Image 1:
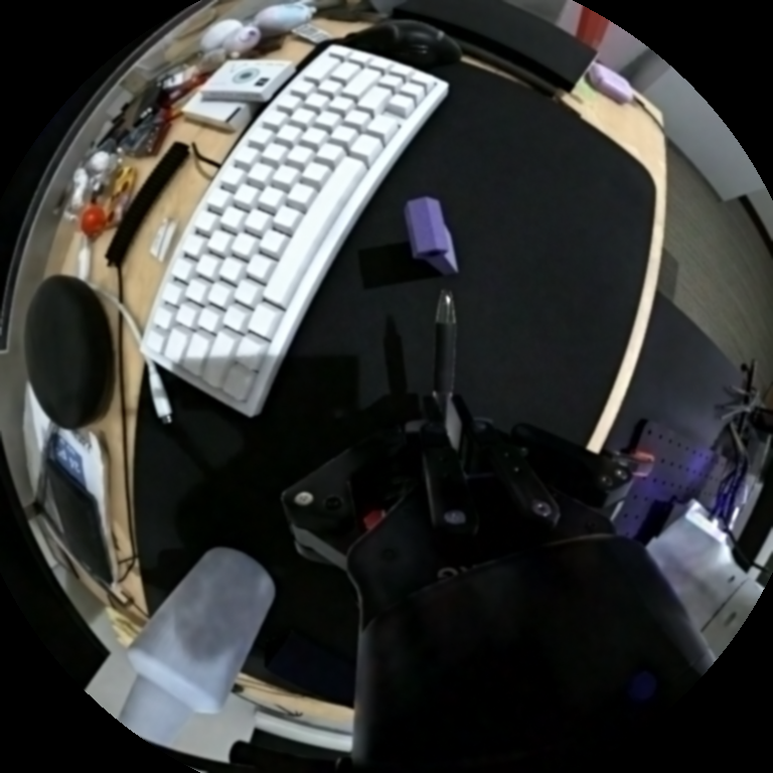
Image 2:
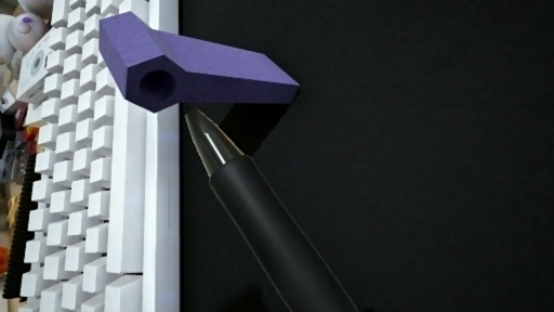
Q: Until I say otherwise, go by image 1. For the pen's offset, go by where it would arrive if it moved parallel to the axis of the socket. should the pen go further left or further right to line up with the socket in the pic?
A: further left
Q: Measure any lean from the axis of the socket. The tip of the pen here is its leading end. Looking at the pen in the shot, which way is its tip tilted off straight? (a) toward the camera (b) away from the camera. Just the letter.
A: a
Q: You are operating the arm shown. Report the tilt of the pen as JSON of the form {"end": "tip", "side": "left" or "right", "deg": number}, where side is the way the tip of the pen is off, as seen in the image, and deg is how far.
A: {"end": "tip", "side": "right", "deg": 10}
